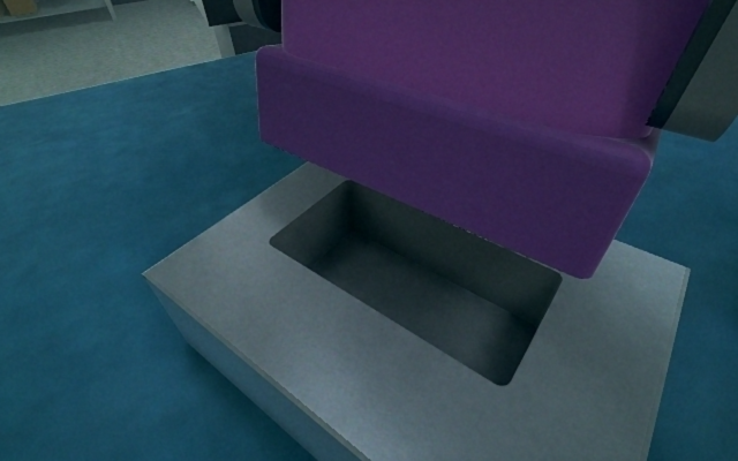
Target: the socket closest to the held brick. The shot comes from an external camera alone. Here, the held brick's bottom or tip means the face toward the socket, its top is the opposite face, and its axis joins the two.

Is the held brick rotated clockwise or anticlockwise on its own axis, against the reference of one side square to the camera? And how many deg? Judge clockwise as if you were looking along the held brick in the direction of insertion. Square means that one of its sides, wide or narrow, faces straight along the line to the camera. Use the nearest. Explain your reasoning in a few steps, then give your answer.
Across its bottom, its midline runs from (309, 122) to (608, 234)
Square to the camera, that would run from (275, 139) to (603, 200)
So it's rolled about 24° clockwise
Answer: Clockwise, 24°
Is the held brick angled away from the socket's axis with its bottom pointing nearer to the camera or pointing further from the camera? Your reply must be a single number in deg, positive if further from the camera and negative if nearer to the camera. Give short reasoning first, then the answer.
If it were straight, the held brick would be seen about 55° from end-on
It's seen about 66° from end-on
Its top leans 66 - 55 = 11° further from the camera, so its bottom points nearer to the camera
Answer: -11
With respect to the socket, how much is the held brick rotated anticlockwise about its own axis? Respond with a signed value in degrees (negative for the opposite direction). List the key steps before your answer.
Across its bottom, its midline runs from (309, 122) to (608, 234)
Matched to the socket, that would run from (310, 122) to (608, 235)
So it's rolled about 1° anticlockwise
Answer: 1
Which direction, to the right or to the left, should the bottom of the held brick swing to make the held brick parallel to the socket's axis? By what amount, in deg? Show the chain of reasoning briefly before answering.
Bottom at (431, 168)
20 mm back along its center line: (453, 60)
If it were straight, that would be at (441, 66)
The difference has a component of 12.2 px to the right
At about 6.11 px/mm, that's 12.2 / 6.11 = 2.0 mm
Its top leans asin(2.0 / 20) = 6° that way, so its bottom points to the left
Answer: Right, 6°
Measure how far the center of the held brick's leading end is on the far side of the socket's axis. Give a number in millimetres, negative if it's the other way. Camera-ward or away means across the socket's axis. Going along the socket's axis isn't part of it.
-2.5
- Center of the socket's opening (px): (407, 257)
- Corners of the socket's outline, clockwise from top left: (265, 242), (347, 178), (565, 275), (506, 390)
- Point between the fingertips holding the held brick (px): (448, 36)
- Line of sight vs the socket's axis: 42°
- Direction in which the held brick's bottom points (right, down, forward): [-0.10, 0.82, 0.56]
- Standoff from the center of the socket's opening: 29.8 mm
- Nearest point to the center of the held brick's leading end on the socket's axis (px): (413, 160)
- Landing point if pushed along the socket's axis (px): (421, 266)
